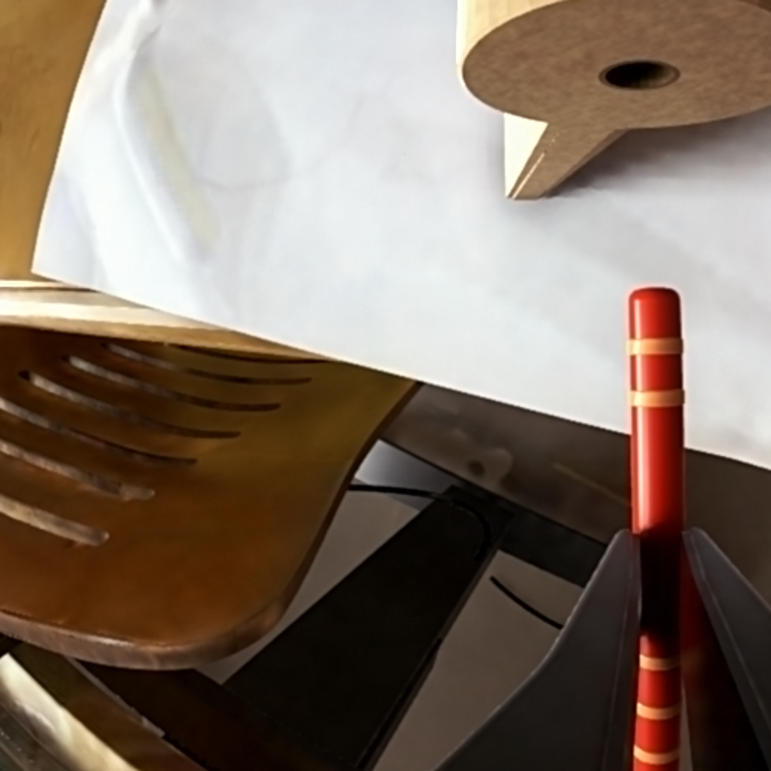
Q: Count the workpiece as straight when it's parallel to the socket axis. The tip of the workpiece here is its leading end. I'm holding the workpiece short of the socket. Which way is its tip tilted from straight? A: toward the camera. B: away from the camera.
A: B
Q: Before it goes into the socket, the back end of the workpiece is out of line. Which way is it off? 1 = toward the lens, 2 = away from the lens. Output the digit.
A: 1
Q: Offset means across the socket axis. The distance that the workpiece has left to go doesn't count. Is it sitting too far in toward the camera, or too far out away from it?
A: Too far out away from it
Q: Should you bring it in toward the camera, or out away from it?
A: In toward the camera
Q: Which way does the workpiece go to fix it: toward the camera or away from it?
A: Toward the camera, 6.5 mm.
